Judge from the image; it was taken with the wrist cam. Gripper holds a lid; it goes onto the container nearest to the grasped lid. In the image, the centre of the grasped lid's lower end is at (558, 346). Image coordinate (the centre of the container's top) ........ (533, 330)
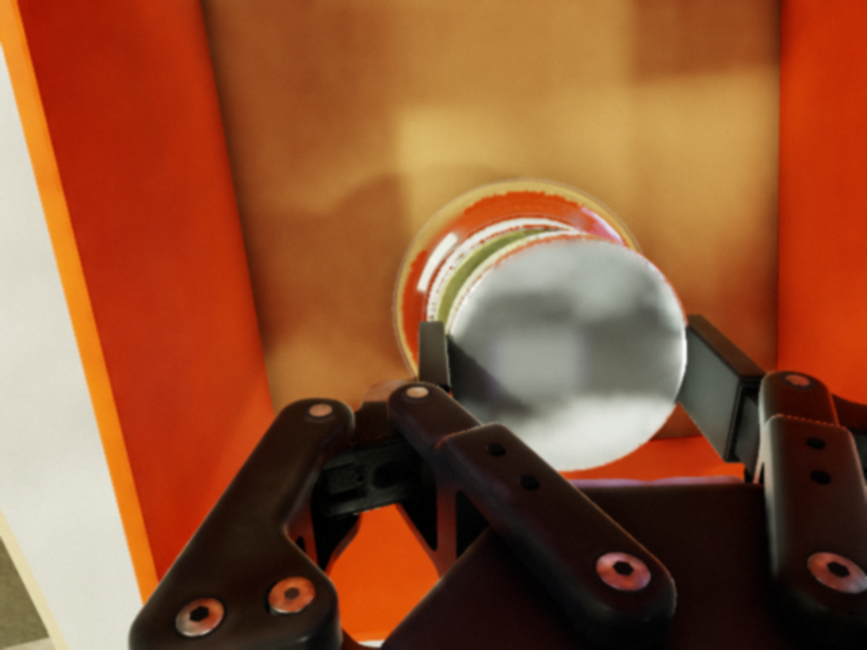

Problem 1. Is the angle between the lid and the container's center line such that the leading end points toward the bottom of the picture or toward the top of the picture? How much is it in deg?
Down, 1.6°
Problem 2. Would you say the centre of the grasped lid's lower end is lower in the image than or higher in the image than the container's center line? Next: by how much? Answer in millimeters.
Lower, 4.1 mm
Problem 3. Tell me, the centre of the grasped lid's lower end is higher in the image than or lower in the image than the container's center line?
Lower
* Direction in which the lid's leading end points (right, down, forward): [0.01, -0.19, 0.98]
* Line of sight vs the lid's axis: 16.9°
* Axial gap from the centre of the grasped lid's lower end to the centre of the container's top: 2.7 mm
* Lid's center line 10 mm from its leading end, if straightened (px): (565, 356)
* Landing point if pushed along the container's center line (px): (557, 344)
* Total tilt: 1.8°
